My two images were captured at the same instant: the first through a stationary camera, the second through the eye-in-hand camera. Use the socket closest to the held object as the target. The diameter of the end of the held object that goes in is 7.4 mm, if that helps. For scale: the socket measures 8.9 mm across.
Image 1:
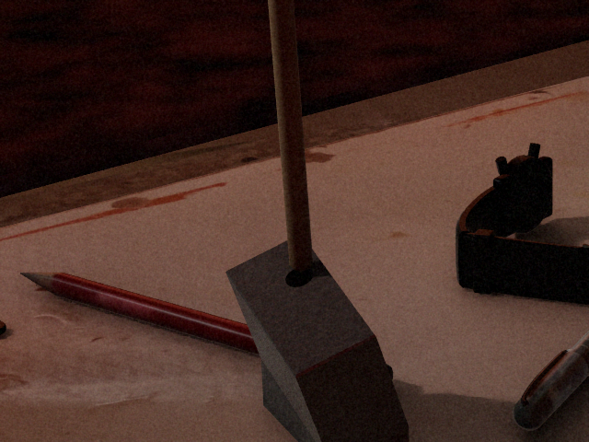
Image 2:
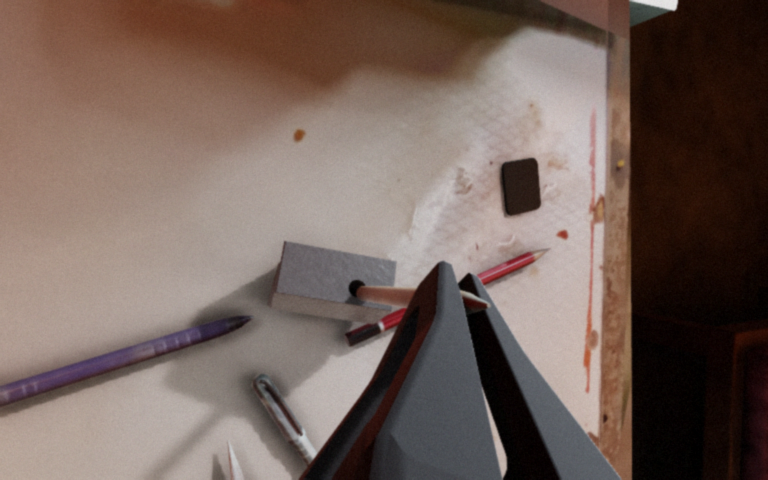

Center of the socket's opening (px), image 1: [299, 277]
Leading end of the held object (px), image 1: [301, 265]
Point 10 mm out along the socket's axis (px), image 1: [290, 253]
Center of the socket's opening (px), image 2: [357, 288]
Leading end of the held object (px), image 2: [362, 293]
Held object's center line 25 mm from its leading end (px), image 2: [374, 294]
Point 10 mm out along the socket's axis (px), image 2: [361, 283]
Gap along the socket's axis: 1 mm
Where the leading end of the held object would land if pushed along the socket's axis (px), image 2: [362, 293]
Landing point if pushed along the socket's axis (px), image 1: [302, 268]
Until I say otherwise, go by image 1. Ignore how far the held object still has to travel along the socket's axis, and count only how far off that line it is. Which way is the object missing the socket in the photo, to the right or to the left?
It's missing it to the right.
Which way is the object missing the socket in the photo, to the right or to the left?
It's missing it to the right.
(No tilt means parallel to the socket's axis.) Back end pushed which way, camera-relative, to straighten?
Toward the camera.
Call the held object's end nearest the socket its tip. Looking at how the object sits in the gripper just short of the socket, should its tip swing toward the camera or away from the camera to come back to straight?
Its tip should swing 5° away from the camera.
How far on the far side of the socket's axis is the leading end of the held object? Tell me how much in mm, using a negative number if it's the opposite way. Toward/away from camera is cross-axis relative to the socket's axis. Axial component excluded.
3
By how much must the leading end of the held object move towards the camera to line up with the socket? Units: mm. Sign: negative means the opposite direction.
3
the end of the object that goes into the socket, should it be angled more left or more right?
right
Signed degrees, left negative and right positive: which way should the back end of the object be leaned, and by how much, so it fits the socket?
-14°
